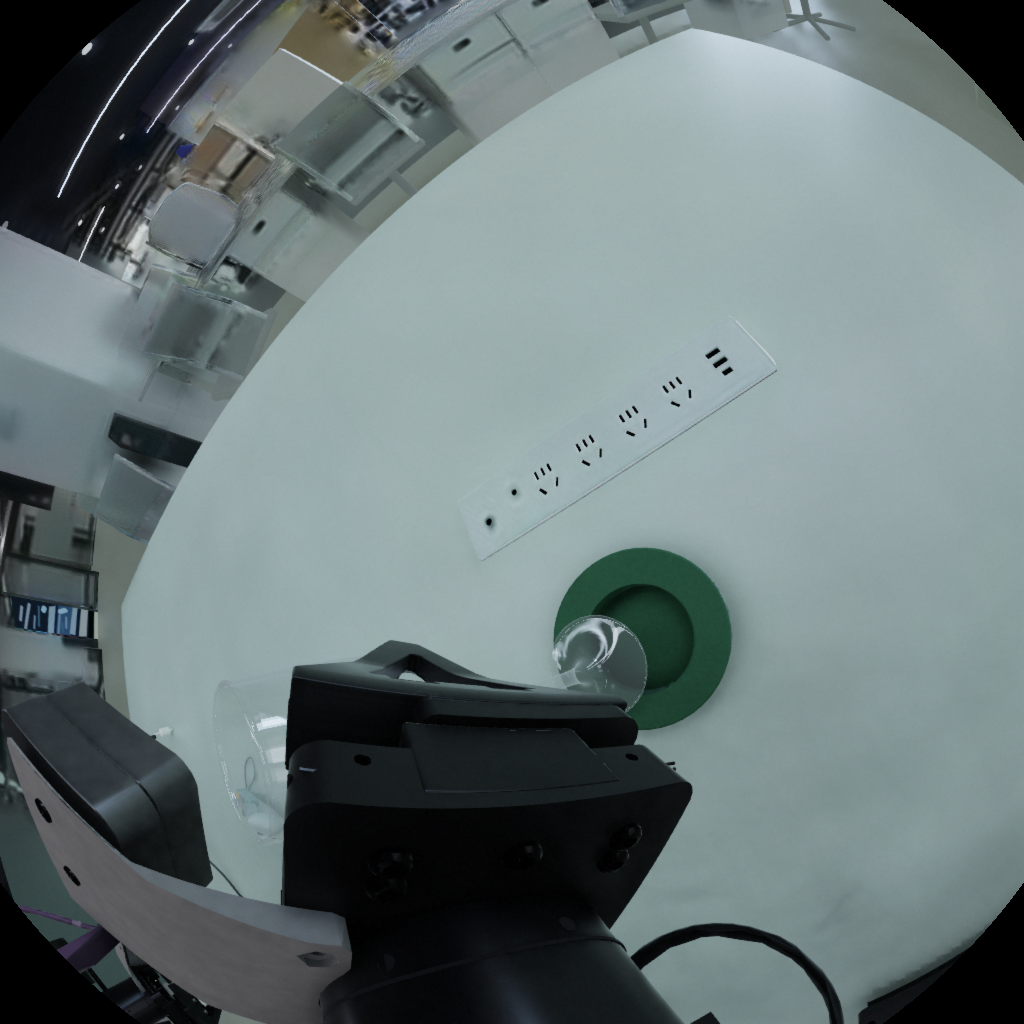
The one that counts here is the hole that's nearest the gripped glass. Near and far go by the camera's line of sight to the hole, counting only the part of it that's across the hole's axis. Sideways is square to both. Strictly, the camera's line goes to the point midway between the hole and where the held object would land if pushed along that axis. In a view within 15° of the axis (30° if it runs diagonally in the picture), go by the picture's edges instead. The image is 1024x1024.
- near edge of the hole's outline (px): (690, 620)
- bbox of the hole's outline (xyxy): [584, 583, 694, 695]

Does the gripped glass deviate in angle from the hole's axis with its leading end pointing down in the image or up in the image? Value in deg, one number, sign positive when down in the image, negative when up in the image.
-1.0
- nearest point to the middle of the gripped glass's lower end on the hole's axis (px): (631, 641)

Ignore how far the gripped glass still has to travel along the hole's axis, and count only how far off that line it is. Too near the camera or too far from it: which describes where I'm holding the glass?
Too far from it.

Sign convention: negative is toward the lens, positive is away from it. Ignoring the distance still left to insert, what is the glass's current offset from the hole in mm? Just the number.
26.5
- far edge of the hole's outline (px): (587, 657)
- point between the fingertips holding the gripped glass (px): (389, 722)
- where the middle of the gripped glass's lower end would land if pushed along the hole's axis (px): (605, 665)

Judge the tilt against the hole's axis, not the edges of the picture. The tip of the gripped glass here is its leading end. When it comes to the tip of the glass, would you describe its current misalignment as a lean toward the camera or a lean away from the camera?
Toward

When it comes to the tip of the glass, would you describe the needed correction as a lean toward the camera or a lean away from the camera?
Away
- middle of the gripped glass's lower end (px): (597, 668)
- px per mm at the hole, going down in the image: 1.5

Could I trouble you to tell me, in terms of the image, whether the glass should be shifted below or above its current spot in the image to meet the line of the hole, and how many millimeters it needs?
Above, 8.8 mm

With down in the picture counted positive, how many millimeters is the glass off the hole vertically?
8.8 mm
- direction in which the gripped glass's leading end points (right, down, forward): [0.61, 0.13, 0.78]
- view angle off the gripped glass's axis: 28.3°
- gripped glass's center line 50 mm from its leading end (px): (555, 683)
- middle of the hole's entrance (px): (637, 640)
